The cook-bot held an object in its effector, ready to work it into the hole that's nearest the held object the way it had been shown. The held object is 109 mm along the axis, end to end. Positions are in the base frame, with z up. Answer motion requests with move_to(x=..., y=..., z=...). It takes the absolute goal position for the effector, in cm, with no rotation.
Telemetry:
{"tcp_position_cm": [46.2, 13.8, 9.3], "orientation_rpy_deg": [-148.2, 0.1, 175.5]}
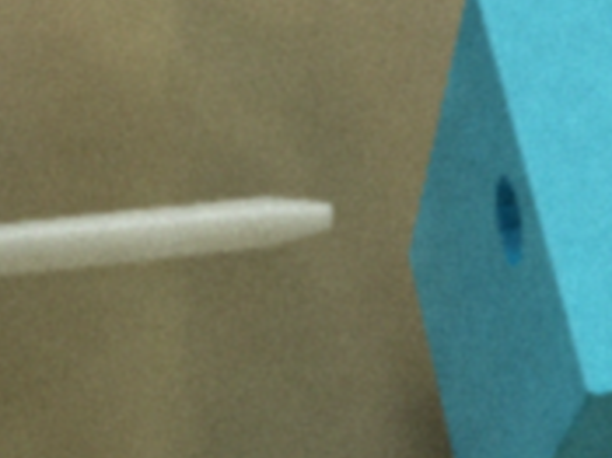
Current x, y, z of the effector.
[46.2, 13.8, 9.3]
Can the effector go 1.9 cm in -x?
move_to(x=44.3, y=13.8, z=9.3)
